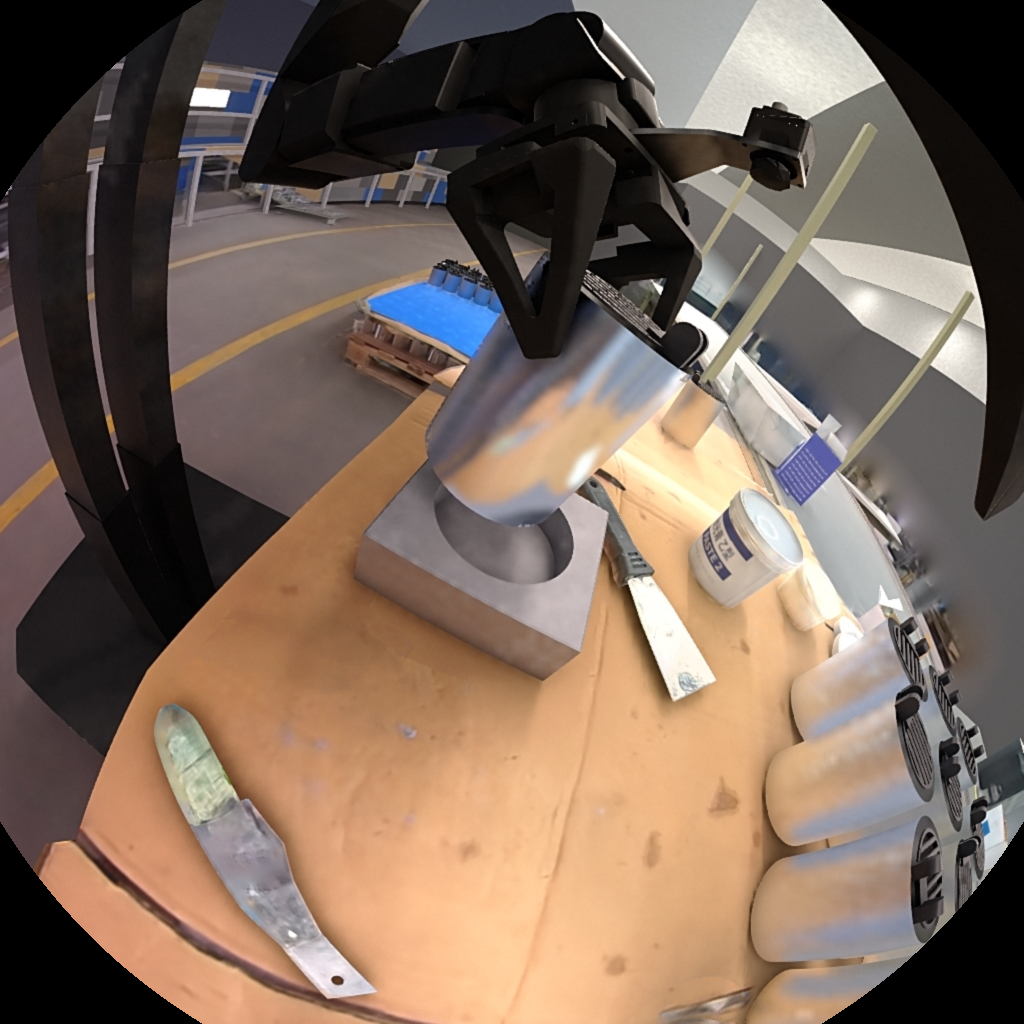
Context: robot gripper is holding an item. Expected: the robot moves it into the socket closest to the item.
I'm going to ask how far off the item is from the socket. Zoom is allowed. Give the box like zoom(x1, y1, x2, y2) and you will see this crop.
zoom(230, 120, 800, 690)
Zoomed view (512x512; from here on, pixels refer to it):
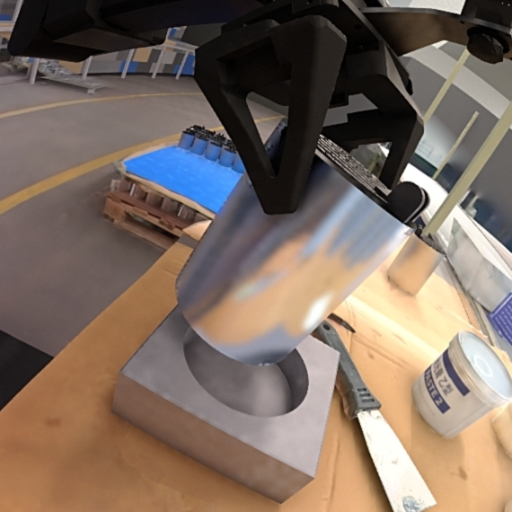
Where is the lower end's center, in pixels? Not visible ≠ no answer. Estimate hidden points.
[236, 309]
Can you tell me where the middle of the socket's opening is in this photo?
[249, 358]
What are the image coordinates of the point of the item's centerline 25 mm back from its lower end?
[259, 281]
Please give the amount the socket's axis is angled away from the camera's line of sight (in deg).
48
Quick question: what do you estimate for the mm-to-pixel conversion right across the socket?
1.6
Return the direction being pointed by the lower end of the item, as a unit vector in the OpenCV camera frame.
[-0.54, 0.57, 0.62]
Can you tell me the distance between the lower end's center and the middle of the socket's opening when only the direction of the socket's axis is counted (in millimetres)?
18.6
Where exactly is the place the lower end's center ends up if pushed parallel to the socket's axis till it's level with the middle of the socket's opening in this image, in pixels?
[226, 330]
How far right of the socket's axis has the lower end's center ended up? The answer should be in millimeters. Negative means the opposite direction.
-21.6
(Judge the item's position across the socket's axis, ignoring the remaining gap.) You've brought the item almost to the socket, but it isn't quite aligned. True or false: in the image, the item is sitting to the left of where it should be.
True
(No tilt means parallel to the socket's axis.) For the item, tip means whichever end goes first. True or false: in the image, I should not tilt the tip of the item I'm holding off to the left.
True
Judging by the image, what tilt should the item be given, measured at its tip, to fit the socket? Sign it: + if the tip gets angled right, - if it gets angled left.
9°
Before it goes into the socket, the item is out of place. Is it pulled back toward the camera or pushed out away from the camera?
Pushed out
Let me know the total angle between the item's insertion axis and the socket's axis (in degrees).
9
